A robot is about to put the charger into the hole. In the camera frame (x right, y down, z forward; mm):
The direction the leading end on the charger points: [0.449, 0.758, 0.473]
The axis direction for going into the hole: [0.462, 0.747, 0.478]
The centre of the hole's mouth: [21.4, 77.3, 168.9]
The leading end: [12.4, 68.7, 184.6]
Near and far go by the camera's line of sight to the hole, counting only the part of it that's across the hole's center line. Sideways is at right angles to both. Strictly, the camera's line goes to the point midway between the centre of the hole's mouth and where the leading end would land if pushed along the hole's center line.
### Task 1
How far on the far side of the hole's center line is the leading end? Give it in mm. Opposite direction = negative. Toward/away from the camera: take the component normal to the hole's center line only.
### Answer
20

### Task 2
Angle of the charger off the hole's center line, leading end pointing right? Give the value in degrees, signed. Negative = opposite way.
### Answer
-1

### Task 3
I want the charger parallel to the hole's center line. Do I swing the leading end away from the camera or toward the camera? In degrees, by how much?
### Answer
0°
